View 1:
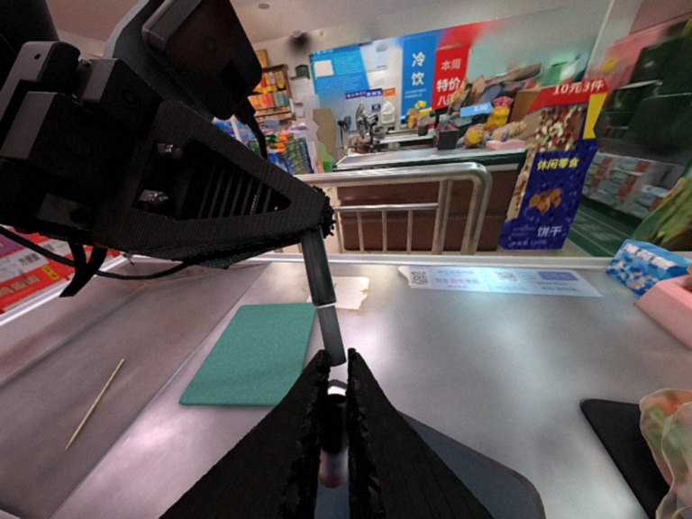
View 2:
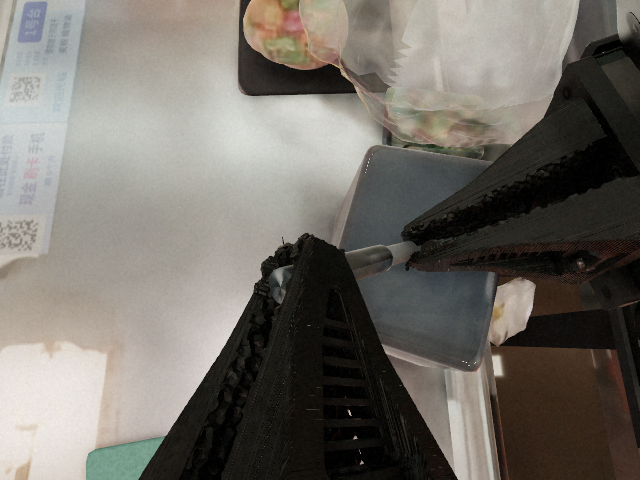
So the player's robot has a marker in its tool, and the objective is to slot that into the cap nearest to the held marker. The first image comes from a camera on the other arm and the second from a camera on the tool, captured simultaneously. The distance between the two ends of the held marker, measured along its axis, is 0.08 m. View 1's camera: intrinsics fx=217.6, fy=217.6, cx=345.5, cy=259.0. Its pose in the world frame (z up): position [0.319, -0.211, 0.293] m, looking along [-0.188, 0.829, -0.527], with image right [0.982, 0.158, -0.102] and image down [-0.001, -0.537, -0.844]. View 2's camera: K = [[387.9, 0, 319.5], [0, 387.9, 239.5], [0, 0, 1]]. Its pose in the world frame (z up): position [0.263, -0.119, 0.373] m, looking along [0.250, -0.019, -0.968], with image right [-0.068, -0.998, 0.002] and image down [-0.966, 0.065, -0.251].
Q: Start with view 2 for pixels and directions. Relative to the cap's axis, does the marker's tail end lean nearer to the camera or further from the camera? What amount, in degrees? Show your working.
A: Leading end at (409,250)
50 mm back along its center line: (343,269)
If it were straight, that would be at (333,232)
The difference has a component of 15.2 px nearer to the camera
At about 2.24 px/mm, that's 15.2 / 2.24 = 6.8 mm
Its tail end leans asin(6.8 / 50) = 8° that way, so its leading end points further from the camera
So: Nearer, 8°
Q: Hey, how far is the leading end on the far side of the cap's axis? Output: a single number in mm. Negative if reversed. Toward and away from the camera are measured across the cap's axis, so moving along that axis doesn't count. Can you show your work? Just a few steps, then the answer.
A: View 2: leading end at (409,250), cap at (429,250)
View 1: leading end at (337,363), cap at (335,398)
Let g be the gap along the axis, d the offset away from view 2's camera, and s the offset downward in view 2
s ≈ 2.0 mm
In view 2 it looks 8.3 mm out along the axis: 0.48 g + 0.88 d - 0.01 s = 8.3
In view 1 it looks 12.3 mm out along the axis: 0.93 g + 0.3 d + 0.22 s = 12.3
Solving: g = 11.8 mm, d = 3.0 mm
So: +3.0
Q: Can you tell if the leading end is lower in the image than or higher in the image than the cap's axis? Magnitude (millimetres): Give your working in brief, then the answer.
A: Leading end at (409,250), cap at (429,250)
Gap along the axis ≈ 11.8 mm
Pushed straight in, it lands at (422,253)
Its miss has a component of 4.3 px toward the bottom of the picture
Scale that way ≈ 2.22 px/mm
Offset = 4.3 / 2.22 = 1.9 mm
So: Lower, 1.9 mm
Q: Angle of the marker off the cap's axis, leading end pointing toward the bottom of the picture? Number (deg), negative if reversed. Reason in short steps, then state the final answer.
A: Leading end at (409,250)
50 mm back along its center line: (343,269)
If it were straight, that would be at (333,232)
The difference has a component of 32.5 px toward the bottom of the picture
At about 2.97 px/mm, that's 32.5 / 2.97 = 10.9 mm
Its tail end leans asin(10.9 / 50) = 13° that way, so its leading end points toward the top of the picture
So: -13
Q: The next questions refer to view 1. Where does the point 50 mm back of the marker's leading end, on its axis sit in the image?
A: (313,248)
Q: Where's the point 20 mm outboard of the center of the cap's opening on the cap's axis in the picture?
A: (337,344)
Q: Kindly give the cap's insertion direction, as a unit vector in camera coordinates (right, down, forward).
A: [-0.03, 0.98, -0.19]
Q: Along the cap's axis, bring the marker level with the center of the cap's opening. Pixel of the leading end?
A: (336,394)
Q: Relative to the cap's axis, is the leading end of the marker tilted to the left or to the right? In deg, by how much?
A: Right, 15°
